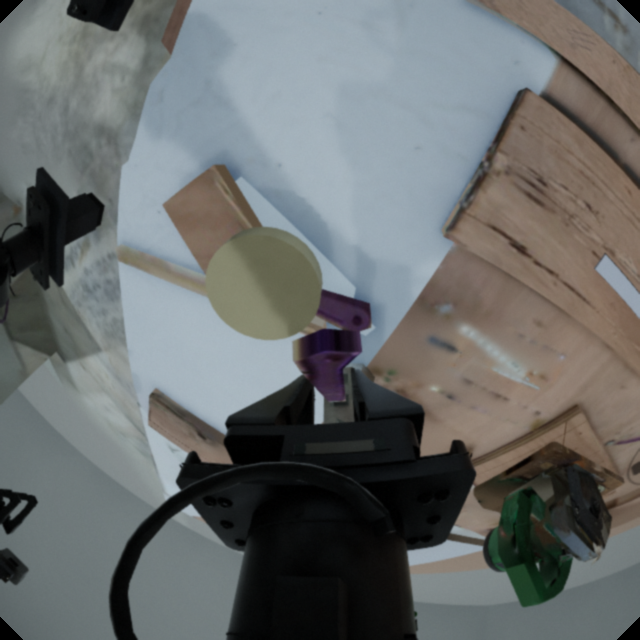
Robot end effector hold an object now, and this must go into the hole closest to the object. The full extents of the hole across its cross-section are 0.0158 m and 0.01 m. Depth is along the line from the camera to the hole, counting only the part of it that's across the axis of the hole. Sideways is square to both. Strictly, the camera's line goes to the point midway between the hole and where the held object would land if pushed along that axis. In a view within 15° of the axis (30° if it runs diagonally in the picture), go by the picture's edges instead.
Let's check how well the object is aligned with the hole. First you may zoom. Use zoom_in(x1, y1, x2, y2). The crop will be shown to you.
zoom_in(290, 340, 390, 440)
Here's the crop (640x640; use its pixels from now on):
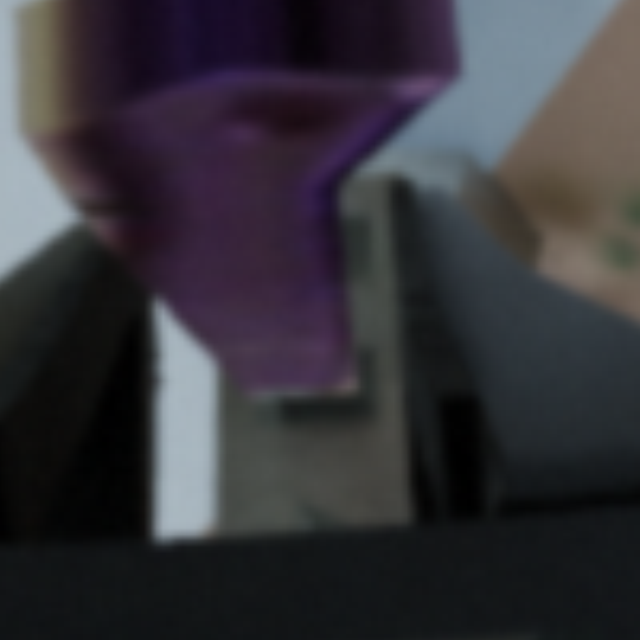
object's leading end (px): (301, 361)
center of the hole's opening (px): (315, 387)
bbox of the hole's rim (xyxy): [255, 347, 376, 426]
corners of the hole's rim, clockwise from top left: (255, 356), (374, 347), (376, 418), (255, 426)
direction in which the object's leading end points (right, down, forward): [0.13, 0.41, 0.90]
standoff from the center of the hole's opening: 0.006 m
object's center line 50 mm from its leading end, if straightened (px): (224, 190)
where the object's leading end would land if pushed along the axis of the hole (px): (308, 378)
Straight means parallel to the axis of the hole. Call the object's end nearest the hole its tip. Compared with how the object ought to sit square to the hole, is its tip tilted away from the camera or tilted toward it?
Away from the camera
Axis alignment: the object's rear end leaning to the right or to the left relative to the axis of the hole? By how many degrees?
0°
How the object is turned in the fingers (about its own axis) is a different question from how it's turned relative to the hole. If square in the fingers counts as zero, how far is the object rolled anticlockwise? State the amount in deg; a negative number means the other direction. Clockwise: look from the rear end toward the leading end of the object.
+1
